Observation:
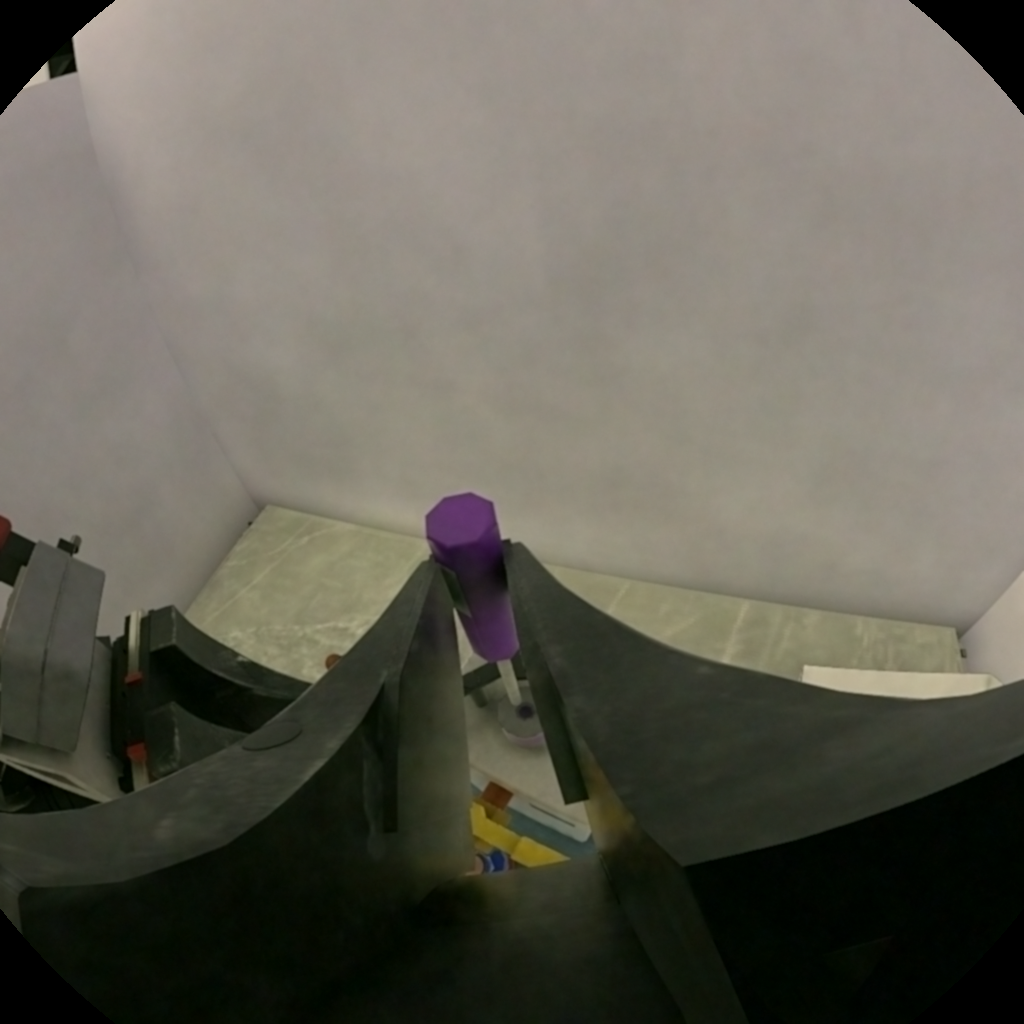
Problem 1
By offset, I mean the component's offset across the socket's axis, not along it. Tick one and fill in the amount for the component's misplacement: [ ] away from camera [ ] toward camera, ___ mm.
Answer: Away from camera, 2.3 mm
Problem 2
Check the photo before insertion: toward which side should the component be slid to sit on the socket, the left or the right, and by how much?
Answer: The right, 2.5 mm
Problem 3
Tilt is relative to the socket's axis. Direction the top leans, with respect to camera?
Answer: Toward the camera.
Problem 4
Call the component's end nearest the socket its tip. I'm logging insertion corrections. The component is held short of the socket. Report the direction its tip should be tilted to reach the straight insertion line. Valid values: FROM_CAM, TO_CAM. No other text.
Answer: TO_CAM
